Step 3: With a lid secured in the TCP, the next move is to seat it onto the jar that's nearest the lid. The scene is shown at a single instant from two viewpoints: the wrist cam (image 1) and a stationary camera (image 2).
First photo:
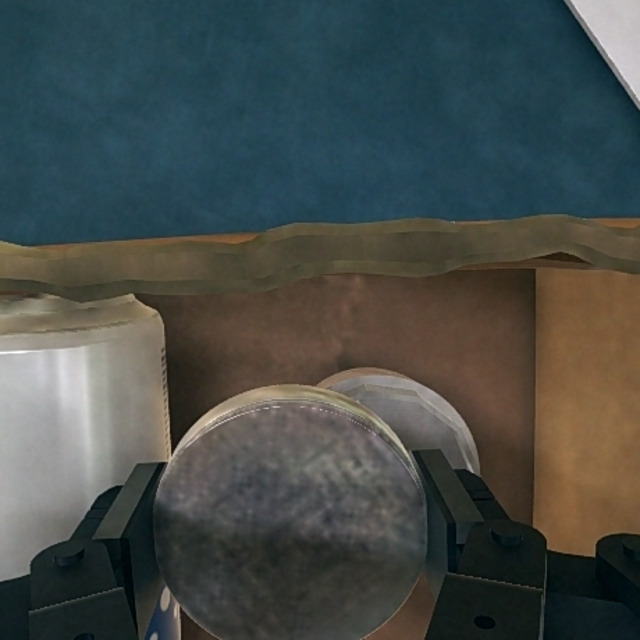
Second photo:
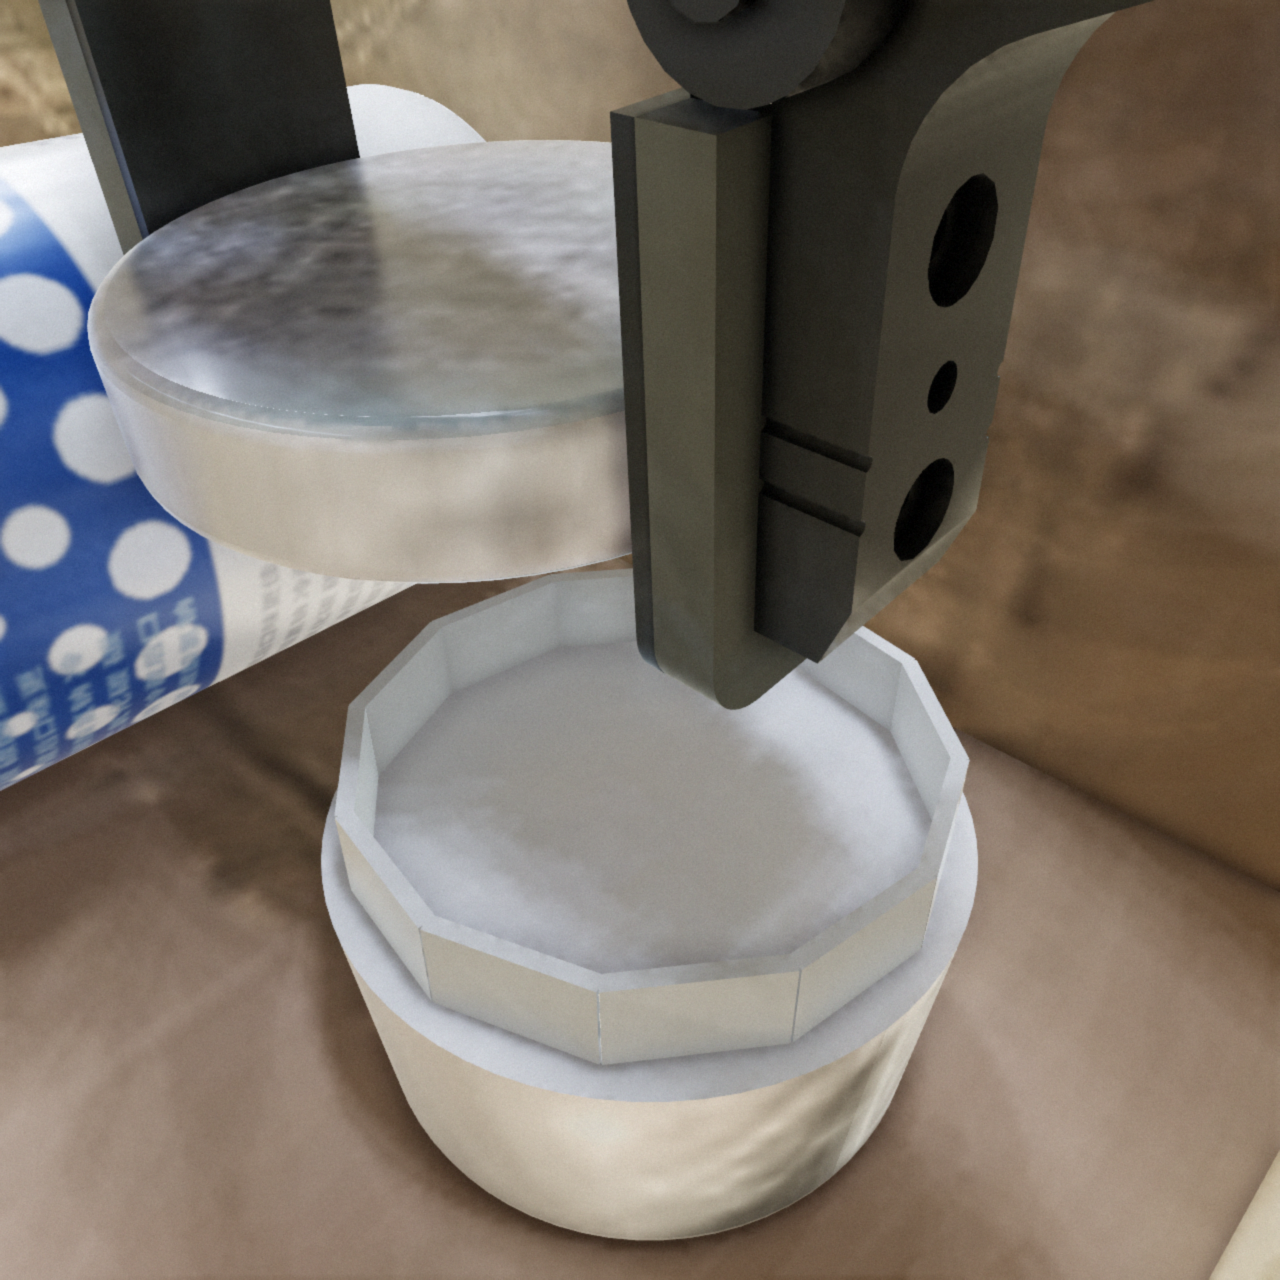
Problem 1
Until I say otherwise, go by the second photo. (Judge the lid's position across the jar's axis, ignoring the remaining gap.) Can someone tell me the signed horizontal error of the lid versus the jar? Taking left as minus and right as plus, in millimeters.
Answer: -11.5 mm
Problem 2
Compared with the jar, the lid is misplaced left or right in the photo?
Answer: Left
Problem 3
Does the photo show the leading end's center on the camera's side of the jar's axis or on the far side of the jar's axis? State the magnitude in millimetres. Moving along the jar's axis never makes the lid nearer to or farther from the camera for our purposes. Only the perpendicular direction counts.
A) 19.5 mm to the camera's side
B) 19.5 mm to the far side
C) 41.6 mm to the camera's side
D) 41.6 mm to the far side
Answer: B
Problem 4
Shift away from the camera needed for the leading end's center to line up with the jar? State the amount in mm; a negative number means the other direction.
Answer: -19.5
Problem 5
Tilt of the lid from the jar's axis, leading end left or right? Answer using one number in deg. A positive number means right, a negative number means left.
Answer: 2
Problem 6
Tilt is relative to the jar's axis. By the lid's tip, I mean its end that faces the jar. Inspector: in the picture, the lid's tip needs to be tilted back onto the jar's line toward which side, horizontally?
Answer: Left
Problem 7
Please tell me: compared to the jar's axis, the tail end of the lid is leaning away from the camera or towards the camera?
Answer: Towards
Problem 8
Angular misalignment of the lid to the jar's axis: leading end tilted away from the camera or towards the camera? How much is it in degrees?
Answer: Away, 3°
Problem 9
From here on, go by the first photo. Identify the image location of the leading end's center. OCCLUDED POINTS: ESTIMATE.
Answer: (290, 507)
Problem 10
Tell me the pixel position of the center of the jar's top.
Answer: (380, 488)
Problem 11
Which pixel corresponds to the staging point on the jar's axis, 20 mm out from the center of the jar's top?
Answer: (391, 521)
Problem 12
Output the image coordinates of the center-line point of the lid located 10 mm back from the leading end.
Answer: (290, 530)
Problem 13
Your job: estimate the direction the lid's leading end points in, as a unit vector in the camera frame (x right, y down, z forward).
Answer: [0.01, -0.16, 0.99]
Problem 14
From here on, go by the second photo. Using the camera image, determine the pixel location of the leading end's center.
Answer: (491, 385)
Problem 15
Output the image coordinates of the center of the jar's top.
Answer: (650, 731)
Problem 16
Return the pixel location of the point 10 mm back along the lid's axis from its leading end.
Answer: (475, 267)
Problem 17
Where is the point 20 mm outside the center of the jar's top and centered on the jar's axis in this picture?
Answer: (650, 514)
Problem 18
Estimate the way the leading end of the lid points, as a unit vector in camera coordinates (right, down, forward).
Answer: [0.04, 0.77, 0.64]
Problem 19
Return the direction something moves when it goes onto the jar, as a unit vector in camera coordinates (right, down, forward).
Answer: [0.00, 0.81, 0.59]
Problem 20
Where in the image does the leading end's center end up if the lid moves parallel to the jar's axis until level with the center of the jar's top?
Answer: (510, 601)
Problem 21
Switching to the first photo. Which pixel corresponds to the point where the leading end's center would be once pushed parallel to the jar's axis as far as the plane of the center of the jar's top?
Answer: (291, 473)
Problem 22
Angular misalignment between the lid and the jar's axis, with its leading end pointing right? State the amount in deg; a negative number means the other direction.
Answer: 0
